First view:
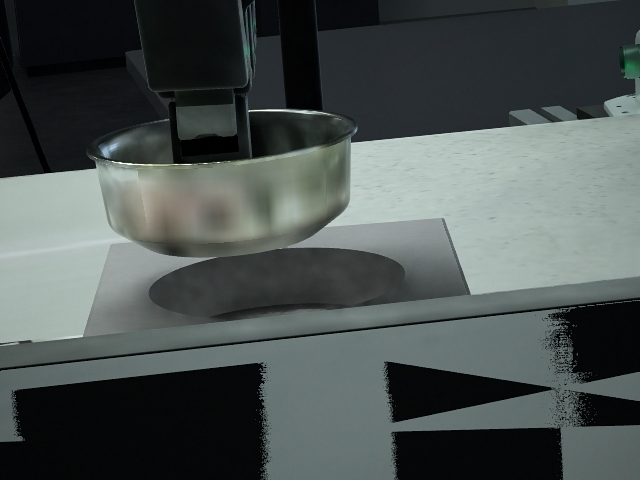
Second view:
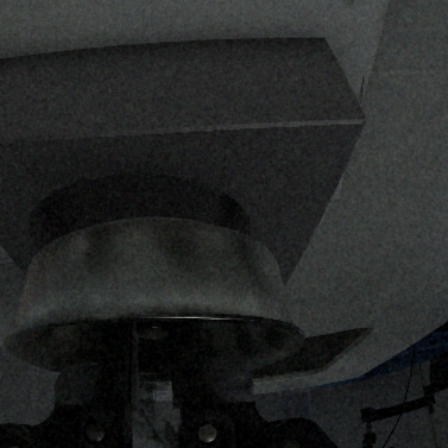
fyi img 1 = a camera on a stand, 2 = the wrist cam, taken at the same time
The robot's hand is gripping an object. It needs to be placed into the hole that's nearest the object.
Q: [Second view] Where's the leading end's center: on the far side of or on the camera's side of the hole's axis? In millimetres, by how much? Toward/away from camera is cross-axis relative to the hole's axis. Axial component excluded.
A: 12.6 mm to the camera's side
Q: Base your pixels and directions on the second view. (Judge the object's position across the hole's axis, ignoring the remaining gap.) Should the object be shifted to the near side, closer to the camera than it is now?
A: No
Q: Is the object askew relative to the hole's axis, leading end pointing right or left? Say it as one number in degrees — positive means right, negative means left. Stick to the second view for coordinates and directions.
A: 0
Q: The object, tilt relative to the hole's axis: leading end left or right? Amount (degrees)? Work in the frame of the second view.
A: 0°
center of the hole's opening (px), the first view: [276, 281]
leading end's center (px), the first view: [231, 235]
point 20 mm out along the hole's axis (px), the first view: [271, 215]
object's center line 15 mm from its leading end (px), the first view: [226, 185]
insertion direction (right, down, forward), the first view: [0.07, 0.97, 0.25]
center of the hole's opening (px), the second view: [139, 240]
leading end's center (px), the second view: [152, 261]
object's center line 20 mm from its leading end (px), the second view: [153, 326]
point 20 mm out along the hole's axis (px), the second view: [138, 296]
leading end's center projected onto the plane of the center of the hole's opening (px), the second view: [152, 222]
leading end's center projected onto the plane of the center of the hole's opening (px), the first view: [235, 279]
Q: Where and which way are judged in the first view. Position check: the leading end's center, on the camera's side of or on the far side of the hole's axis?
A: far side
